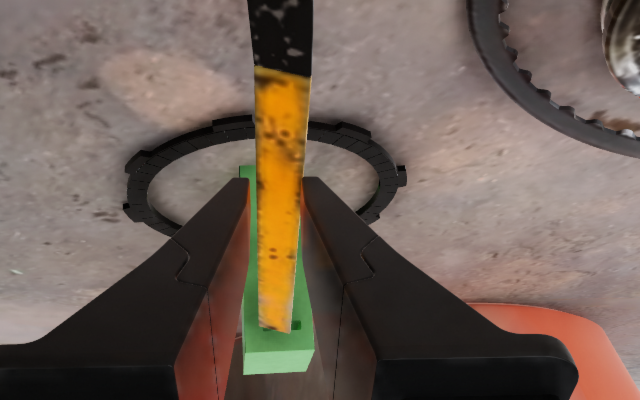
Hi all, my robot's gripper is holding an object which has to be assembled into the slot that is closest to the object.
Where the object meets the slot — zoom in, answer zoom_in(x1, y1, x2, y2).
zoom_in(230, 260, 330, 360)
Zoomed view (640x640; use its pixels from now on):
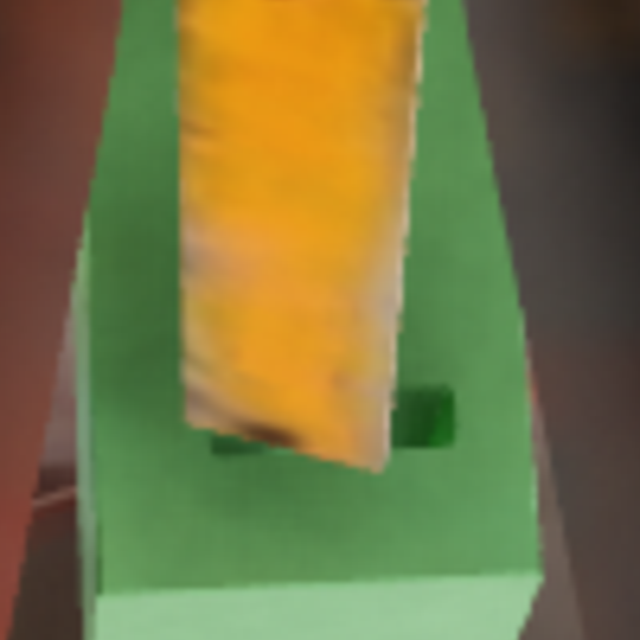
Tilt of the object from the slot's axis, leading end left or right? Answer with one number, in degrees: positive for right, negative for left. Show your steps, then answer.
Leading end at (285, 441)
50 mm back along its center line: (289, 48)
If it were straight, that would be at (348, 125)
The difference has a component of 73.5 px left
At about 22.02 px/mm, that's 73.5 / 22.02 = 3.3 mm
Its back end leans asin(3.3 / 50) = 4° that way, so its leading end points right
Answer: 4
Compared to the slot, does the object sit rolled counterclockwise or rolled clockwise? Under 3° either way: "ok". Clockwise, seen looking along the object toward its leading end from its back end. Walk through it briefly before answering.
Across its leading end, its midline runs from (186, 416) to (384, 467)
Matched to the slot, that would run from (182, 448) to (387, 435)
So it's rolled about 19° clockwise
Answer: clockwise
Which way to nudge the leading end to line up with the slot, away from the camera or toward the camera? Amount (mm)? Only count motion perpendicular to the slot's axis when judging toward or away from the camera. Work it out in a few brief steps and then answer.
Leading end at (285, 441), slot at (332, 421)
Gap along the axis ≈ 6.0 mm
Pushed straight in, it lands at (279, 472)
Its miss has a component of 60.9 px toward the camera
Scale that way ≈ 17.23 px/mm
Offset = 60.9 / 17.23 = 3.5 mm
Answer: away, 3.5 mm
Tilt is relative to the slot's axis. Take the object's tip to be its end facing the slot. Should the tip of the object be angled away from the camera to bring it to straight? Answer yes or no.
yes
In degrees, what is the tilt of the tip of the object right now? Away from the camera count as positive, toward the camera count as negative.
-4°
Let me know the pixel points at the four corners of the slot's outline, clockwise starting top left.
(206, 396), (453, 385), (458, 446), (209, 457)
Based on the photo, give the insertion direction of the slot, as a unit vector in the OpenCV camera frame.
[-0.12, 0.45, 0.88]
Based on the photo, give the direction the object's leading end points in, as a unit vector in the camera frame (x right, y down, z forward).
[-0.06, 0.52, 0.85]
